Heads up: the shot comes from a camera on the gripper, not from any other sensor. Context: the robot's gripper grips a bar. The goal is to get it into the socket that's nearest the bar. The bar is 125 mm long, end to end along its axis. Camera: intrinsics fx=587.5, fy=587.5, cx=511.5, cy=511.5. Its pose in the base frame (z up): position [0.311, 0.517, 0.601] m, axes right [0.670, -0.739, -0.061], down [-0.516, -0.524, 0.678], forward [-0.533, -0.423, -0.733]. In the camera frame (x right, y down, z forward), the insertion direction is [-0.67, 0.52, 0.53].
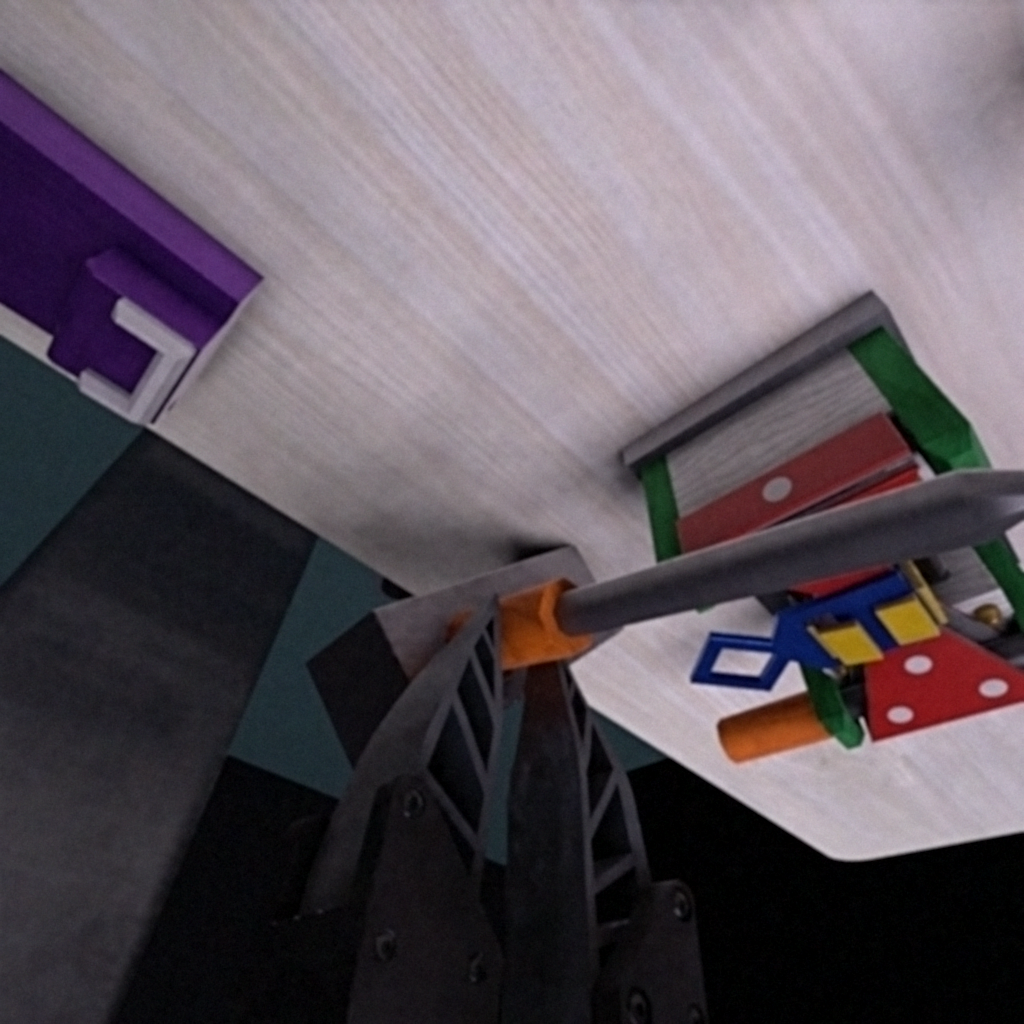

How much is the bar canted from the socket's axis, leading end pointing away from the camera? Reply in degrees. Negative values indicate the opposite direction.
11.8
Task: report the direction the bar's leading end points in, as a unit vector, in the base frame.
[-0.96, 0.00, -0.27]
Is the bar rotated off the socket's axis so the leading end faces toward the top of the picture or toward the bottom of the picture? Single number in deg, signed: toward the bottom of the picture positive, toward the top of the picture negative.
-10.3
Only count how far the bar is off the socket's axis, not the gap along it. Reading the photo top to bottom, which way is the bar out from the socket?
Toward the top
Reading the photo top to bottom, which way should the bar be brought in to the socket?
Toward the bottom
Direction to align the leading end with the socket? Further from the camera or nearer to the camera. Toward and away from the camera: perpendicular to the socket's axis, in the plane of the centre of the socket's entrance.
further
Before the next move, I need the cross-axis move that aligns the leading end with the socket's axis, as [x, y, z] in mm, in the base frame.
[0.0, -9.8, -3.4]
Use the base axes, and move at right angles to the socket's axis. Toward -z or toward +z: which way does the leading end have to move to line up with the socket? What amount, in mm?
3 mm -z
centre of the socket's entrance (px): [490, 651]
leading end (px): [471, 641]
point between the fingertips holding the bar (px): [517, 614]
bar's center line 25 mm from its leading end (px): [530, 625]
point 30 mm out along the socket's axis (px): [563, 607]
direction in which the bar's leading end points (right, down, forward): [-0.63, 0.31, 0.71]
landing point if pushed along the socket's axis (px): [462, 647]
